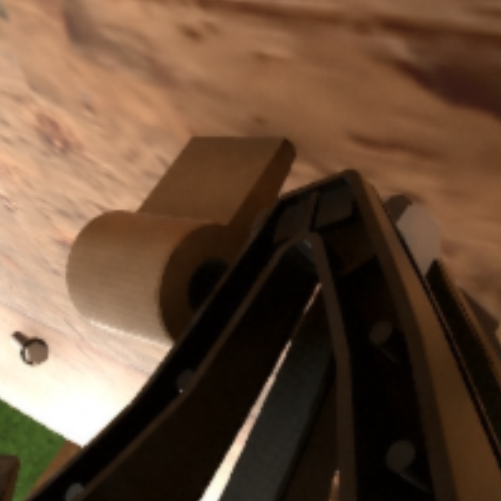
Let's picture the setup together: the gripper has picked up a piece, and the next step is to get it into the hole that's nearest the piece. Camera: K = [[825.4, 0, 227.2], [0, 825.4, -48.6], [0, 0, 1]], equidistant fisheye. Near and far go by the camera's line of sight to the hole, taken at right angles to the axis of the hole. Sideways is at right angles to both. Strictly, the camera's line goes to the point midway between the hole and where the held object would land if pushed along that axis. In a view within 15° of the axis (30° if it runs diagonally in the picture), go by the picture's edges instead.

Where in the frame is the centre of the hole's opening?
[212, 290]
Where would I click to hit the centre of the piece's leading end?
[263, 230]
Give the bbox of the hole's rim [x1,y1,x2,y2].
[189, 260, 233, 319]
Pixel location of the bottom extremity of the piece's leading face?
[260, 253]
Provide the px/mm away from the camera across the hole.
5.2
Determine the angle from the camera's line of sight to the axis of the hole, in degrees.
44°
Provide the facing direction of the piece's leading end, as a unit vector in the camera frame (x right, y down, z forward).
[-0.76, 0.11, 0.64]
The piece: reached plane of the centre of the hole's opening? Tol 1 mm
Yes
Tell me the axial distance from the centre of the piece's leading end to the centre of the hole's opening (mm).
0.3 mm
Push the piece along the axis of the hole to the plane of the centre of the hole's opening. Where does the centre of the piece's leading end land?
[262, 229]
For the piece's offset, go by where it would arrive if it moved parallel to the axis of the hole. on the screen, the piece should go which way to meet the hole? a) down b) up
a
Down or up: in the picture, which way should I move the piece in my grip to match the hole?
down
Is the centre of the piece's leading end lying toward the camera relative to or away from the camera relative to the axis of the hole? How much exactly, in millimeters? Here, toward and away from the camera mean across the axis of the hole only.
Away, 8.1 mm
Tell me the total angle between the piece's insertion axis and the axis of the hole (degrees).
5°
